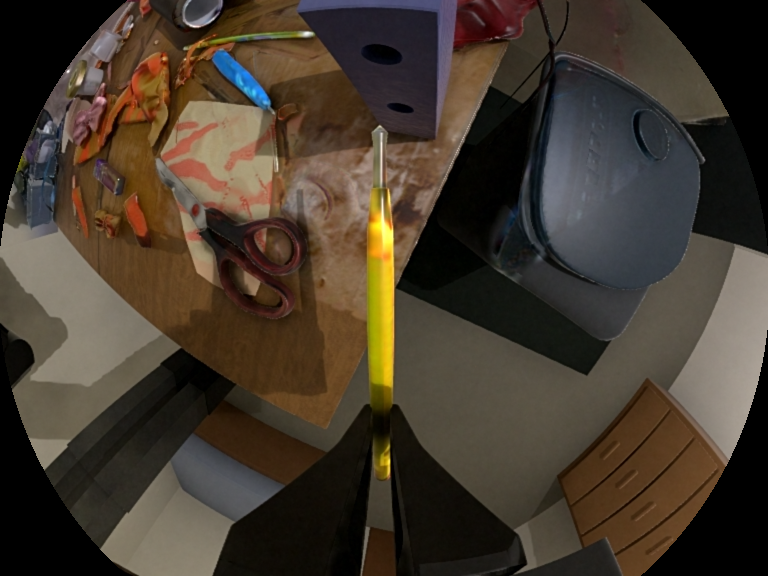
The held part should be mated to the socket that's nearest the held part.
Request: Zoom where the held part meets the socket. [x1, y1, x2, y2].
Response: [300, 0, 540, 240]
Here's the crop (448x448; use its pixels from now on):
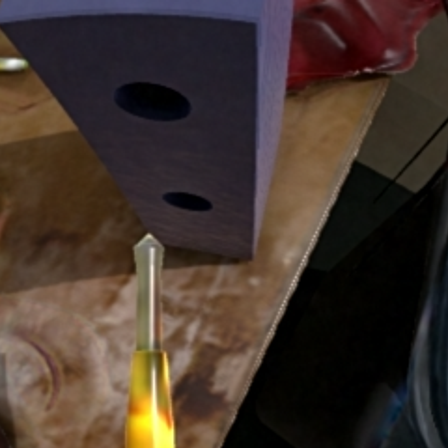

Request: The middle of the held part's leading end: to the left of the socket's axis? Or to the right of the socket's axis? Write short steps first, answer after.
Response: Leading end at [148, 233], socket at [152, 102]
Gap along the axis ≈ 23.1 mm
Pushed straight in, it lands at [180, 109]
Its miss has a component of 28.8 px to the right
Scale that way ≈ 6.43 px/mm
Offset = 28.8 / 6.43 = 4.5 mm
=> Right

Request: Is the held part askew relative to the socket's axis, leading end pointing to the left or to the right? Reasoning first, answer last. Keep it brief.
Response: Leading end at [148, 233]
30 mm back along its center line: [149, 427]
If it were straight, that would be at [107, 423]
The difference has a component of 41.3 px to the right
At about 6.56 px/mm, that's 41.3 / 6.56 = 6.3 mm
Its back end leans asin(6.3 / 30) = 12° that way, so its leading end points to the left
=> Left
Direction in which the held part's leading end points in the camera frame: [0.00, -0.94, -0.34]
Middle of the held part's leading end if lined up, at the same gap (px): [119, 227]
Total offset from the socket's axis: 4.5 mm
